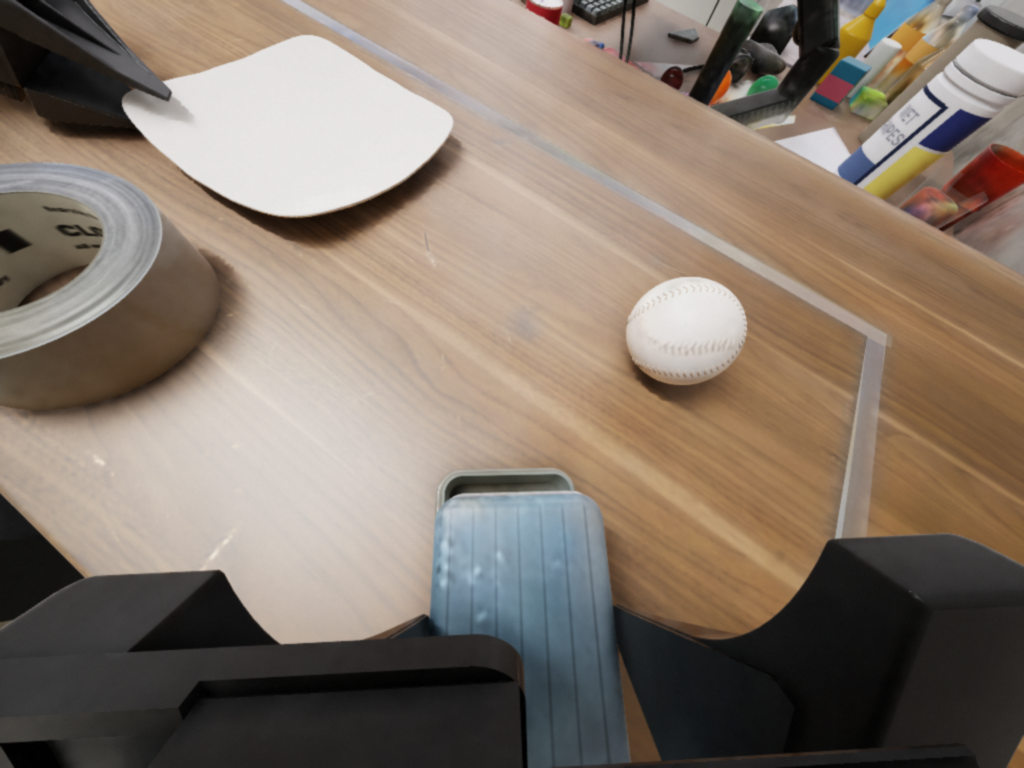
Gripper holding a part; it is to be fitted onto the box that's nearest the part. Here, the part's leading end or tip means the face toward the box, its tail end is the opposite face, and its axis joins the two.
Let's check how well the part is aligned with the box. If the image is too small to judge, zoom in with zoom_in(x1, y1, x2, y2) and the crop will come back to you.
zoom_in(320, 298, 790, 768)
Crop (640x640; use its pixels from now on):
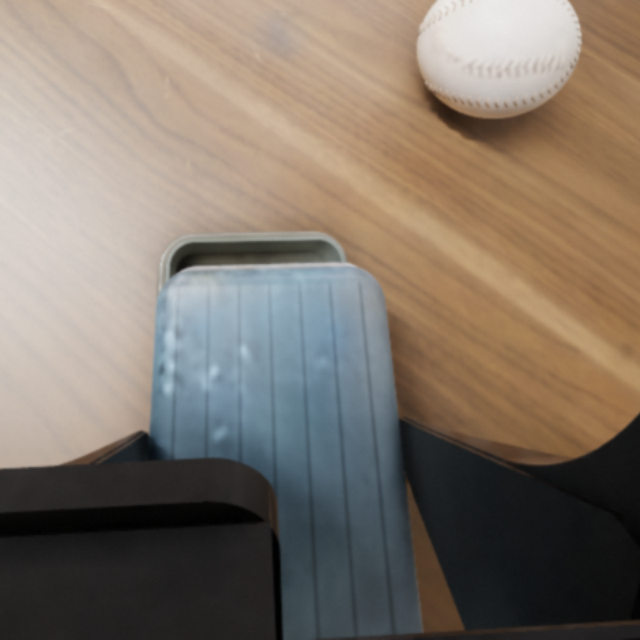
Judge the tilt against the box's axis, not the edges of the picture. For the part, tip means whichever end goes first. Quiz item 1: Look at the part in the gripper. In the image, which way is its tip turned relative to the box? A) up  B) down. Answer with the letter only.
A
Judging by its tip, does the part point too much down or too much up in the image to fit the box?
up
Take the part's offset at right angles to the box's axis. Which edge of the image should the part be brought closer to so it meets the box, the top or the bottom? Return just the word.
top
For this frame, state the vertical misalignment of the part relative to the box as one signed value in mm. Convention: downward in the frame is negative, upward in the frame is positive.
-15 mm
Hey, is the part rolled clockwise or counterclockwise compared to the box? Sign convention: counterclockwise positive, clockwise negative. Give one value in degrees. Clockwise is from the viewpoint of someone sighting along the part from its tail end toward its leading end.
-1
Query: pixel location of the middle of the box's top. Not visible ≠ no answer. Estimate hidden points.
(263, 398)
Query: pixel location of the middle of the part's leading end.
(274, 456)
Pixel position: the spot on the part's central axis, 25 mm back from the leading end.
(277, 489)
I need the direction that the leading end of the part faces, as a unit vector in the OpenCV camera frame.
[0.00, 0.35, 0.94]
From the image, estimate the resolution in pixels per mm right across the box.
2.7
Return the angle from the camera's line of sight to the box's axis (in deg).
12 deg
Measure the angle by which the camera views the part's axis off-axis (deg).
17 deg
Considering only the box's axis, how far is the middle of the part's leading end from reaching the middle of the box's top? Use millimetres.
Hard to tell from nearly end-on: about 0 to 17 mm. A look from the side would settle it.
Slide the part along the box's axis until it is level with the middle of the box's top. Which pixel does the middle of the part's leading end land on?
(268, 447)
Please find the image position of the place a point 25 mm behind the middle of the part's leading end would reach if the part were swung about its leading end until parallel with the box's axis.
(290, 481)
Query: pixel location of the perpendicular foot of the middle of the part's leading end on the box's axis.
(269, 404)
